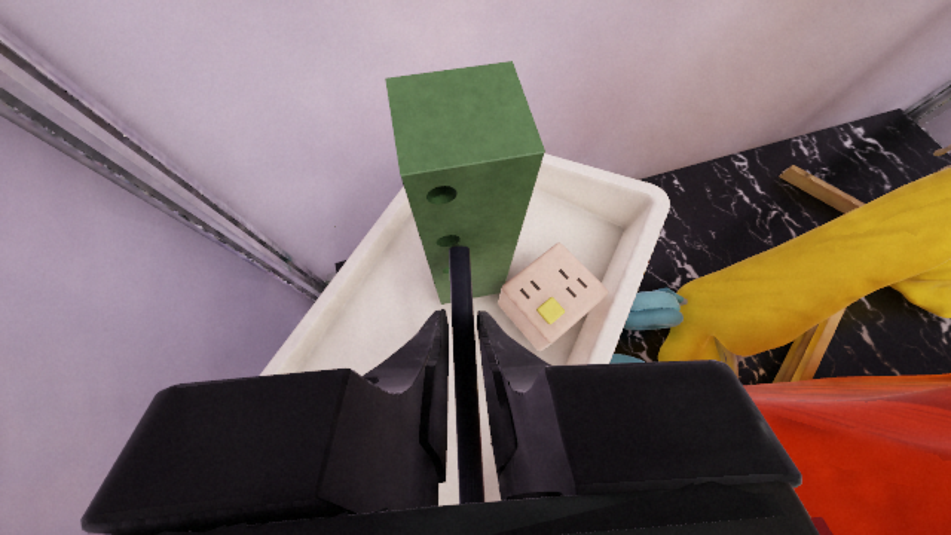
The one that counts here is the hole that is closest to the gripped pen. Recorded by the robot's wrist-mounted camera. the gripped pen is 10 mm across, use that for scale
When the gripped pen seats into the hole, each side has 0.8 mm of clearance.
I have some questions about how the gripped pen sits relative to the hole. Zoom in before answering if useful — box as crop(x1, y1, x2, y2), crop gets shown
crop(390, 220, 540, 370)
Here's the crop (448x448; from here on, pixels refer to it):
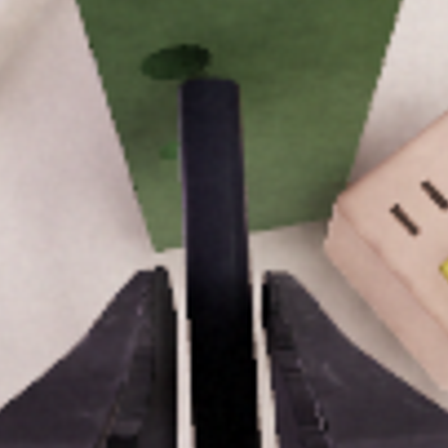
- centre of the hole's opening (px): (175, 62)
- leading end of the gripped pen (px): (208, 88)
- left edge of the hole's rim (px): (139, 70)
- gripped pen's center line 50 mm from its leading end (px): (225, 412)
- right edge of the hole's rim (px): (211, 55)
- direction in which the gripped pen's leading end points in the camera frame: [-0.06, -0.96, 0.29]

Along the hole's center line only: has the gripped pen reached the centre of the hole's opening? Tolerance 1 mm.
no
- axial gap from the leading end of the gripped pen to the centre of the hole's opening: 4.3 mm
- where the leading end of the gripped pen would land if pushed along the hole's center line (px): (203, 64)
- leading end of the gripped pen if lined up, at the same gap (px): (180, 86)

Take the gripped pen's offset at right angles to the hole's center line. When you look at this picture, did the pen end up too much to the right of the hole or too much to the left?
right

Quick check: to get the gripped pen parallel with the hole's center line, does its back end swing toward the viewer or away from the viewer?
toward

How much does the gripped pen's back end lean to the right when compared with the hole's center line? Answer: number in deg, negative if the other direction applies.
-9

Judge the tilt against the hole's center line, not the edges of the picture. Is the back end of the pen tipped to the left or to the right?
left

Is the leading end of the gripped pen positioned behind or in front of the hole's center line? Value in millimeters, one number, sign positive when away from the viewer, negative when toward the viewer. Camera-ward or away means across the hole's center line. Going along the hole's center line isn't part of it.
2.6
